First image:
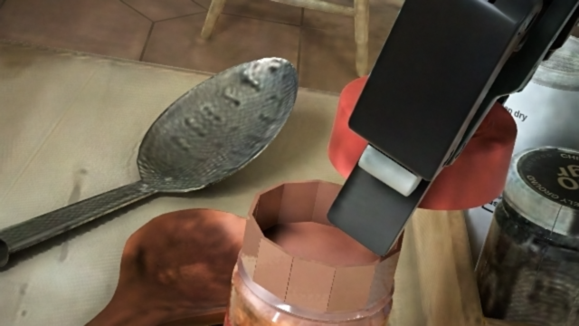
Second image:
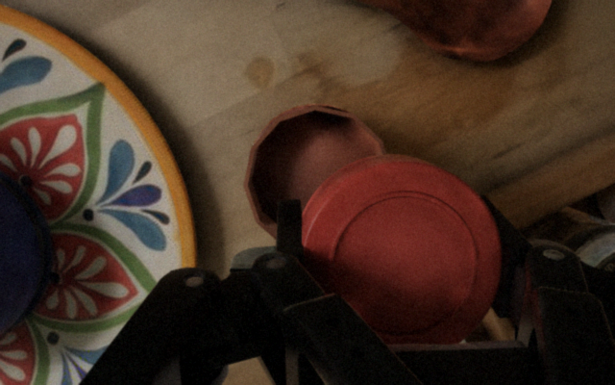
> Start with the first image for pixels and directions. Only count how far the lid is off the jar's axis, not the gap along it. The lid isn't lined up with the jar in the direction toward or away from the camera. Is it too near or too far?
Too far

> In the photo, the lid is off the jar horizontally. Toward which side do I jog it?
The left side
